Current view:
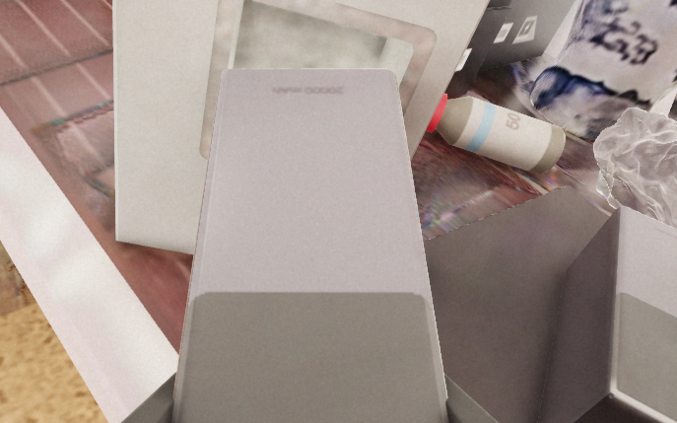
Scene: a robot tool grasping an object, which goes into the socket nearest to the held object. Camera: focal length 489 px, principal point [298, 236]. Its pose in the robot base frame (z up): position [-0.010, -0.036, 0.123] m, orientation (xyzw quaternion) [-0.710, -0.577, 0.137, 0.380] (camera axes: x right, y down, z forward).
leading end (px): [307, 127]
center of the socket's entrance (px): [307, 101]
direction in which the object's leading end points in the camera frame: [0.01, -0.83, 0.55]
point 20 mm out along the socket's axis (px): [306, 133]
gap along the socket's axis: 10.2 mm
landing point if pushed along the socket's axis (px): [307, 112]
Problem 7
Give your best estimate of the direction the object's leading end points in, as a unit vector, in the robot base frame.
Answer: [-0.94, 0.26, 0.21]
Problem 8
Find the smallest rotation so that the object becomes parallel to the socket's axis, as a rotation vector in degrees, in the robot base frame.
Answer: [-4, -11, -4]
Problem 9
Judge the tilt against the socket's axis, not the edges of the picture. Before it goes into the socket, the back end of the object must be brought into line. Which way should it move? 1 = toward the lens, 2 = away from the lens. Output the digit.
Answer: 1
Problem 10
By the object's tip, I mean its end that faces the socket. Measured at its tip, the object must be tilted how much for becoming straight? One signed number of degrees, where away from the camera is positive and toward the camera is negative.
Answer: +13°
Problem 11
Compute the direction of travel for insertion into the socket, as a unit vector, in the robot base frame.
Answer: [-0.95, 0.33, 0.00]
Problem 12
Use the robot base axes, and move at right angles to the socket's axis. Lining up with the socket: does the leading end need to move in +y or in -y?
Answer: -y
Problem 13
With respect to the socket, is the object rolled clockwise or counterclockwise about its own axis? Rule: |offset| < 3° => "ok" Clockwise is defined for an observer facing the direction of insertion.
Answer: counterclockwise
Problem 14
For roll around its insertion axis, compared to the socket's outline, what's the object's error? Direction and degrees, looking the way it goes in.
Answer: Counterclockwise 14°
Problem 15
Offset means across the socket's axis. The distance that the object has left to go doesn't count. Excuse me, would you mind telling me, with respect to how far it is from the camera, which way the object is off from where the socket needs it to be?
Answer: Too far from the camera
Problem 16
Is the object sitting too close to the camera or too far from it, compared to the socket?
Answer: Too far
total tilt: 13°
